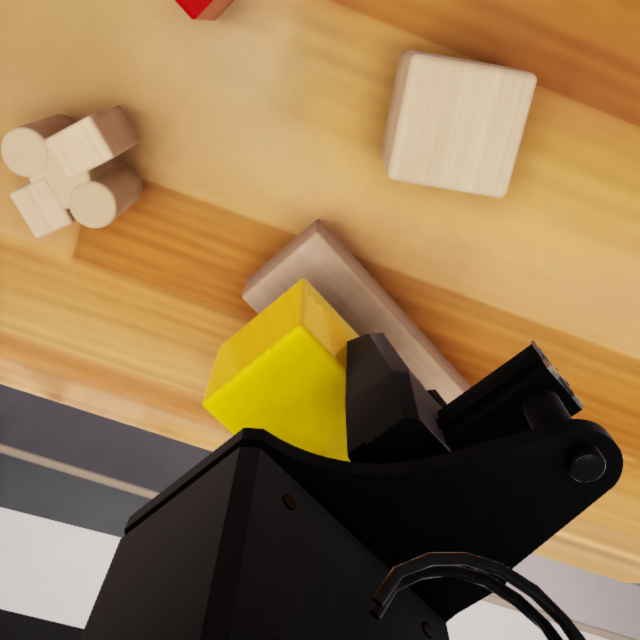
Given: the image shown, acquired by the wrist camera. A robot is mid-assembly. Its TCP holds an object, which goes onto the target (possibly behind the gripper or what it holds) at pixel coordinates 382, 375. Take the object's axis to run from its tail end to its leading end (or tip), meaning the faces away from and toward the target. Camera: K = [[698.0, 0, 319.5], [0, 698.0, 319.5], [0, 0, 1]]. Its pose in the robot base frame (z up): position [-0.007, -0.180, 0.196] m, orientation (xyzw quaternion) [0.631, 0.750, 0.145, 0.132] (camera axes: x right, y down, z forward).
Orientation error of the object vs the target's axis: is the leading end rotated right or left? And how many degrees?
left, 1°
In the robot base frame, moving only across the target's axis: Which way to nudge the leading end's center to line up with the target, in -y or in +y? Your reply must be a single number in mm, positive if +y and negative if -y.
13
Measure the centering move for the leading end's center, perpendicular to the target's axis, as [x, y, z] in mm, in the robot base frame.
[0.6, 13.1, 0.0]
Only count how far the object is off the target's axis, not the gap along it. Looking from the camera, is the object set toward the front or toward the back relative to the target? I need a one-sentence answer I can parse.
It is set toward the front.
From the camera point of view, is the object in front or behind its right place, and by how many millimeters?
In front, 4 mm
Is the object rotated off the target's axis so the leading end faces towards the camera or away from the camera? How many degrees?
towards, 1°
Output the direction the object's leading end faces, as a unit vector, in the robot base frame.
[-0.01, -0.01, -1.00]
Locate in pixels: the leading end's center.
(339, 392)
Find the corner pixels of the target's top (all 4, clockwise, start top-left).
(238, 297), (317, 229), (515, 446), (438, 499)
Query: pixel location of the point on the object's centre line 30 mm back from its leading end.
(342, 457)
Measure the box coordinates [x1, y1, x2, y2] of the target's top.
[238, 229, 515, 499]
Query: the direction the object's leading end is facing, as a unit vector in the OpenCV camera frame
[0.00, -0.39, 0.92]
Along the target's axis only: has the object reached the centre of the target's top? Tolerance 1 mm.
no
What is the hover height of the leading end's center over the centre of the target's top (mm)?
16 mm
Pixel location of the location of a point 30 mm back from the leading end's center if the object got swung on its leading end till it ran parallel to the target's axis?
(340, 456)
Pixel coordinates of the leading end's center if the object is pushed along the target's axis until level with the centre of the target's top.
(338, 366)
